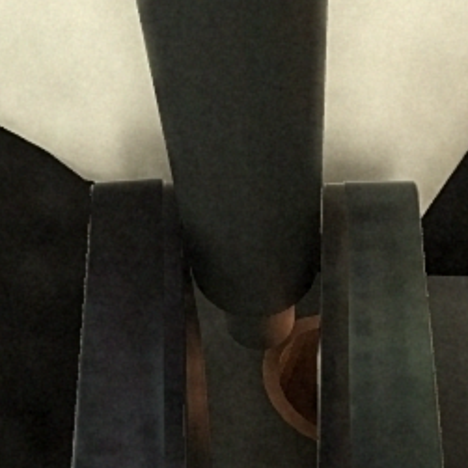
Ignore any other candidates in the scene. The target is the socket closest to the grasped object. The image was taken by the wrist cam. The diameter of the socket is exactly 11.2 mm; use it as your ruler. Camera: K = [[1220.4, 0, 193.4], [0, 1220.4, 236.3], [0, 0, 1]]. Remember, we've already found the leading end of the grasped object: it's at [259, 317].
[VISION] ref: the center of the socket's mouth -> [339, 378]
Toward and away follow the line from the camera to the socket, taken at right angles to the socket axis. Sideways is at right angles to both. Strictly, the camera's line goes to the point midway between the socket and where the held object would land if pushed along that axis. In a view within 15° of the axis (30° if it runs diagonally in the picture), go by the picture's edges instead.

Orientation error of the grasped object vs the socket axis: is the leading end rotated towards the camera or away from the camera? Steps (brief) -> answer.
Leading end at [259, 317]
30 mm back along its center line: [245, 151]
If it were straight, that would be at [344, 63]
The difference has a component of 96.9 px towards the camera
At about 10.27 px/mm, that's 96.9 / 10.27 = 9.4 mm
Its rear end leans asin(9.4 / 30) = 18° that way, so its leading end points away from the camera
=> away

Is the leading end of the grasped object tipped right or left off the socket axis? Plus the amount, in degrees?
right, 7°

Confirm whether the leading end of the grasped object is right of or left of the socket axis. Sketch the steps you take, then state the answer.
Leading end at [259, 317], socket at [339, 378]
Gap along the axis ≈ 4.0 mm
Pushed straight in, it lands at [251, 343]
Its miss has a component of 95.7 px left
Scale that way ≈ 11.28 px/mm
Offset = 95.7 / 11.28 = 8.5 mm
=> left
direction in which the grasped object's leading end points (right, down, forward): [0.08, 0.42, 0.90]
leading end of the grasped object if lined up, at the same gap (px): [351, 354]
